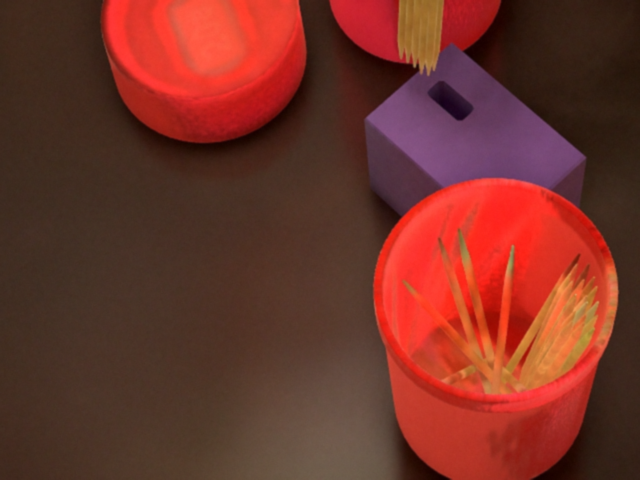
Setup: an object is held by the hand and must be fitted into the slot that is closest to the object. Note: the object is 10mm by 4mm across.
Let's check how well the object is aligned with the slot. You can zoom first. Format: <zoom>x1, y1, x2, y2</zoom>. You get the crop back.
<zoom>340, 0, 530, 190</zoom>
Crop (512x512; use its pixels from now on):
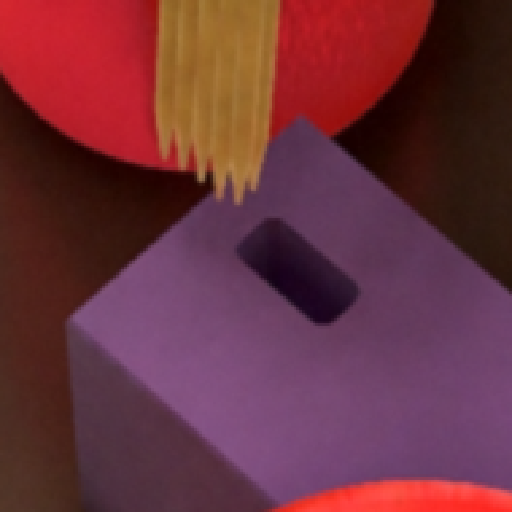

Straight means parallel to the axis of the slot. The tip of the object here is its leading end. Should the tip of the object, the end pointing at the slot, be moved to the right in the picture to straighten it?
Yes

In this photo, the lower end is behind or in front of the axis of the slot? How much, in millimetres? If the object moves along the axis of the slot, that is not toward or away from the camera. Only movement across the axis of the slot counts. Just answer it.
4.0 mm behind

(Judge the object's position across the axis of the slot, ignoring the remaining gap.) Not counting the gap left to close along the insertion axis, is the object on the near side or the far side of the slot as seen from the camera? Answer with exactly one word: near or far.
far

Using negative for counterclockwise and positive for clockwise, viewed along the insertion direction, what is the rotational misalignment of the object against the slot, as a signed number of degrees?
-6°

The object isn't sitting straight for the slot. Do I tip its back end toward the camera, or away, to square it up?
Toward

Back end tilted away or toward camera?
away
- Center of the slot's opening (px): (298, 271)
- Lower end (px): (207, 177)
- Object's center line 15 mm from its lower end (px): (213, 81)
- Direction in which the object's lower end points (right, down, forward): [0.01, 0.46, 0.89]

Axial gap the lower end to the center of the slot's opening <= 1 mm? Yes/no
No
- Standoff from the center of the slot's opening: 9.7 mm
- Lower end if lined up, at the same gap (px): (298, 216)
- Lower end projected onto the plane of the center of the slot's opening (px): (209, 232)
